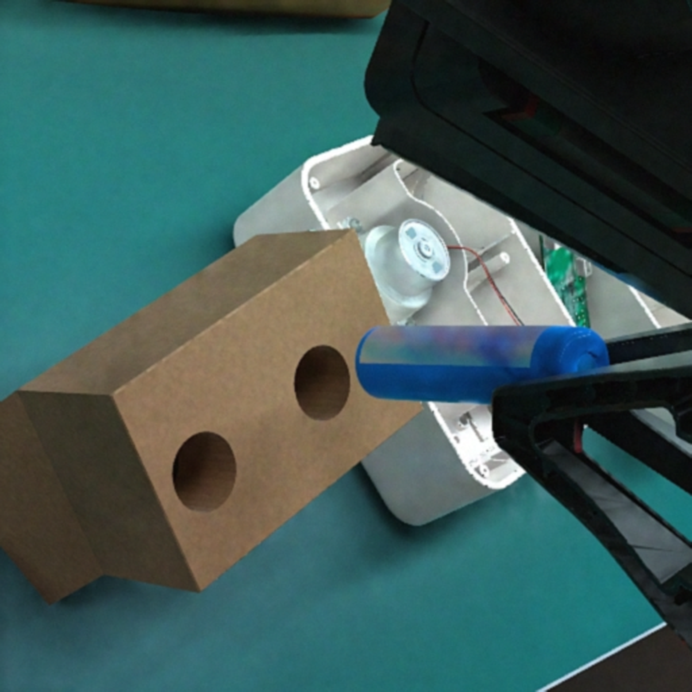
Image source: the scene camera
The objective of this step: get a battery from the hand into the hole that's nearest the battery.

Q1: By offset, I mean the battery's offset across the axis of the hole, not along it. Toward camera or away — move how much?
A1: 4 mm away from the camera.
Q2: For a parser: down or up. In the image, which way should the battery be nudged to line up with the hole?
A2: down
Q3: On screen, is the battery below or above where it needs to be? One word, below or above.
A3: above
